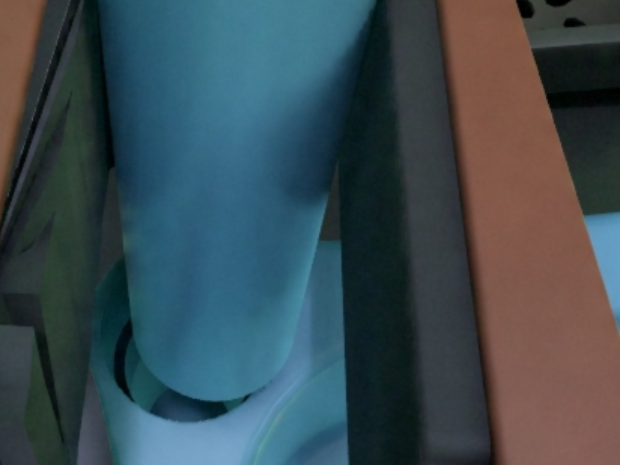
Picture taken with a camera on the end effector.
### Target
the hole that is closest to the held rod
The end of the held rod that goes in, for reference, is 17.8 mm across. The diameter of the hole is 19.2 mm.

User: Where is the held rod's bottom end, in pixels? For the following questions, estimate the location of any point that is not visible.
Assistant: x=212, y=327

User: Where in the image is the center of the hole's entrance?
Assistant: x=187, y=330

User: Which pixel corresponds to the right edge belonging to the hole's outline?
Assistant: x=274, y=330

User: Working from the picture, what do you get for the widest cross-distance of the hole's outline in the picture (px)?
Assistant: 175 px

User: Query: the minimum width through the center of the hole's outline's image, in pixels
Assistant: 170 px

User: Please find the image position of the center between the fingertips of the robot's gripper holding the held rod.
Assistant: x=235, y=41

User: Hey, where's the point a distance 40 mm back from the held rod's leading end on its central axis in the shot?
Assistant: x=227, y=99

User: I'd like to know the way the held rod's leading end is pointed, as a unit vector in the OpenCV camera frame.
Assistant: [0.02, 0.65, 0.76]

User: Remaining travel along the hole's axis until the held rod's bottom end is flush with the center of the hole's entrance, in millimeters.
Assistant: Hard to tell from nearly end-on: probably 0 to 8 mm. A side view would help.

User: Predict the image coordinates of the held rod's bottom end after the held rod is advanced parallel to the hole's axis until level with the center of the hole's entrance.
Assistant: x=212, y=333

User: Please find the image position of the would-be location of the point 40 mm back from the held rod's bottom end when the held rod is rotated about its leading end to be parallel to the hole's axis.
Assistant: x=222, y=194

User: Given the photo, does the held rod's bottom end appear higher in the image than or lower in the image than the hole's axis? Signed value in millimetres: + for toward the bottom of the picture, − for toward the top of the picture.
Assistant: 0.3

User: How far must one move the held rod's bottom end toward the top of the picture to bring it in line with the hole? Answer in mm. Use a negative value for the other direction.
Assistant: 0.3

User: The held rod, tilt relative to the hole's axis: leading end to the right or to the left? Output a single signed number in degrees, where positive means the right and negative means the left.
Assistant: -1

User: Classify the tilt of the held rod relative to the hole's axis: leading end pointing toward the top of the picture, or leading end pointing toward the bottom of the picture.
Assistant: Down

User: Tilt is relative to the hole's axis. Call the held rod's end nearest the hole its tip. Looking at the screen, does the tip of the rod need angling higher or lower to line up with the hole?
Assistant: Higher
